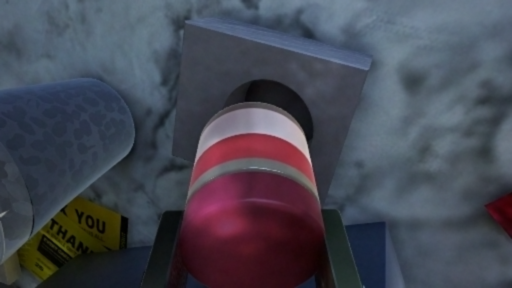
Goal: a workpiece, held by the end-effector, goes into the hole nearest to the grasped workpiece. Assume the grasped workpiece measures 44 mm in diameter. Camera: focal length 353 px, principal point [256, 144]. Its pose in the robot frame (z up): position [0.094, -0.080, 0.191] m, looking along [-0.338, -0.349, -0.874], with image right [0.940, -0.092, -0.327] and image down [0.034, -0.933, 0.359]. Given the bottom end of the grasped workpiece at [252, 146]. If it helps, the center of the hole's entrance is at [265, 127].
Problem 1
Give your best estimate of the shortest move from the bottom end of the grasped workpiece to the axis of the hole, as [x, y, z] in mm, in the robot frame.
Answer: [-2.2, 0.1, 0.0]

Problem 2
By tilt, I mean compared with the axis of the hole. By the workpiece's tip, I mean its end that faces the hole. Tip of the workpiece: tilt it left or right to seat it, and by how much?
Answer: Right by 19°

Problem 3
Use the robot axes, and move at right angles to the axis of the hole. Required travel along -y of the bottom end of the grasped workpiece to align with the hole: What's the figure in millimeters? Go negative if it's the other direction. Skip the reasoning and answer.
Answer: -0.1

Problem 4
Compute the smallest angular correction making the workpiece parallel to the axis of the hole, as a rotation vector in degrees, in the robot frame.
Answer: [-15, -18, 0]

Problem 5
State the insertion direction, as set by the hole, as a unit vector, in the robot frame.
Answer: [0.00, 0.00, -1.00]

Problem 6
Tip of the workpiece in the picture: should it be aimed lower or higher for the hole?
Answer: lower

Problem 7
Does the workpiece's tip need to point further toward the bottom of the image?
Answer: Yes

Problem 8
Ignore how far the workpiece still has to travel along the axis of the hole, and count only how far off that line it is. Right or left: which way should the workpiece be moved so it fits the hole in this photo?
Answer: left

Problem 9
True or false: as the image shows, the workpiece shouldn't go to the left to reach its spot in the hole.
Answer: False

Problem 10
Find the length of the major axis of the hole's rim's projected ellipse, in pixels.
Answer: 97

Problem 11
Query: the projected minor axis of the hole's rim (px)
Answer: 87

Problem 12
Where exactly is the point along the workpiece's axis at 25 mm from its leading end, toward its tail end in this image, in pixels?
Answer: [252, 187]

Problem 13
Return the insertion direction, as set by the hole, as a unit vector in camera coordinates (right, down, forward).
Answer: [0.33, -0.36, 0.87]

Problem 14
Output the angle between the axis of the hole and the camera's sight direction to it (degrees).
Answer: 26

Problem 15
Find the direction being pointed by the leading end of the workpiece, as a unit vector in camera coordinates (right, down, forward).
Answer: [-0.01, -0.58, 0.82]

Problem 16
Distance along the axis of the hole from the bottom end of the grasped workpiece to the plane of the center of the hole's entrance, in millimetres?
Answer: 23.6 mm

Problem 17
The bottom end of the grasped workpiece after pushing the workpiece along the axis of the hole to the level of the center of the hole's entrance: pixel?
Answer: [269, 128]

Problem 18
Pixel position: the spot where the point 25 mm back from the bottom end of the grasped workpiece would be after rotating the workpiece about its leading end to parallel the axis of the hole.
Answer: [228, 172]
